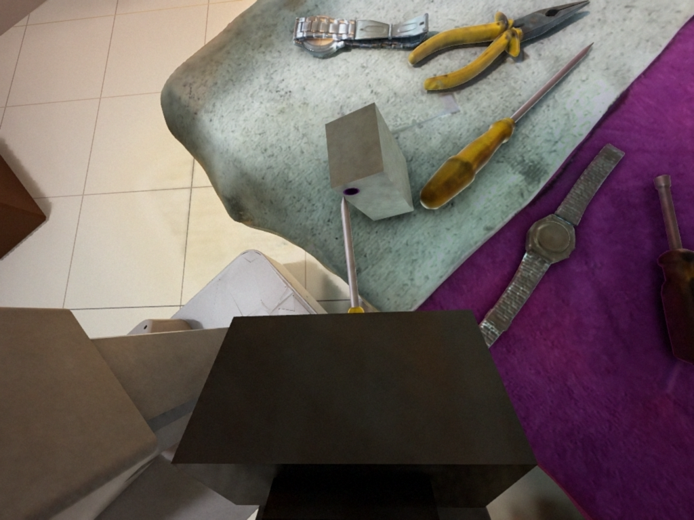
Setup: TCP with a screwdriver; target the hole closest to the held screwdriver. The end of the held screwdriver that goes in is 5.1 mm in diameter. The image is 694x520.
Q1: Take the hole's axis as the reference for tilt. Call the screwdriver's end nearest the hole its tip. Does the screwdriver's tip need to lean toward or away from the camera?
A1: It needs to lean away from the camera.
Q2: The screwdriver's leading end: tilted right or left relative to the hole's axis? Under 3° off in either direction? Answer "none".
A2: none
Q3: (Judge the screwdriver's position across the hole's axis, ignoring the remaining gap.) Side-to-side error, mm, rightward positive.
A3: -5.2 mm
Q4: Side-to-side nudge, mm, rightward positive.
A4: 5.2 mm
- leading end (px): (343, 196)
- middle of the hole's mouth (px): (351, 191)
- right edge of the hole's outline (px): (358, 190)
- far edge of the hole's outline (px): (351, 194)
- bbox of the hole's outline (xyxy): [344, 188, 358, 194]
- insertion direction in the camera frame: [-0.10, -0.97, 0.21]
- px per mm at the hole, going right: 1.6
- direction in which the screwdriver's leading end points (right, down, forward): [-0.10, -0.99, 0.08]
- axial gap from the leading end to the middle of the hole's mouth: 1.8 mm
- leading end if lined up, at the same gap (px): (351, 194)
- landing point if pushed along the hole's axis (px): (343, 193)
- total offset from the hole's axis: 5.5 mm
